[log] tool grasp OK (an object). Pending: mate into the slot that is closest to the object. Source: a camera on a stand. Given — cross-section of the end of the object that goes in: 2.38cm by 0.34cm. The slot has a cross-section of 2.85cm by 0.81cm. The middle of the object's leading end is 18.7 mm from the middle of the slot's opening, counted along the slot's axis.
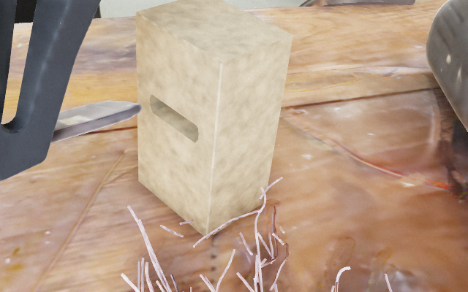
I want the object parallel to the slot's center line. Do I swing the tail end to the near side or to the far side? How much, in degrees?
4° to the far side
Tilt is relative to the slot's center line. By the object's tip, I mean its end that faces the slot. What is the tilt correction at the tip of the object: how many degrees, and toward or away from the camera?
4° toward the camera
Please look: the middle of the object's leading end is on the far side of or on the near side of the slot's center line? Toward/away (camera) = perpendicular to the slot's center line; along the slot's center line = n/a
near side
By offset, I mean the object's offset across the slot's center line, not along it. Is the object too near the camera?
Yes
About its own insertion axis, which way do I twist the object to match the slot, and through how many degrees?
Clockwise, through 21 degrees.
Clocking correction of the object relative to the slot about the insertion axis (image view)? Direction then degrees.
CW 21 deg
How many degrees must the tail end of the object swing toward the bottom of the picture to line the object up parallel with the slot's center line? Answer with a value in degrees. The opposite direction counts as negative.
5
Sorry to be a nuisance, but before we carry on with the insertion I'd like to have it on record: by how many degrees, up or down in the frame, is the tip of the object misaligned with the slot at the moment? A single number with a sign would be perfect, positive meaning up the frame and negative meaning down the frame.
-5°
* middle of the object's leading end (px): [131, 105]
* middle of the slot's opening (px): [173, 118]
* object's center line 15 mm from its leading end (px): [92, 116]
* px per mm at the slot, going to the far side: 1.4
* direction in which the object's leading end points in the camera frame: [0.70, -0.28, 0.66]
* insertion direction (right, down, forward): [0.71, -0.37, 0.60]
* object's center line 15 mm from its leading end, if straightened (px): [93, 120]
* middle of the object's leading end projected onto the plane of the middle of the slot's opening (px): [173, 88]
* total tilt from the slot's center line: 6°
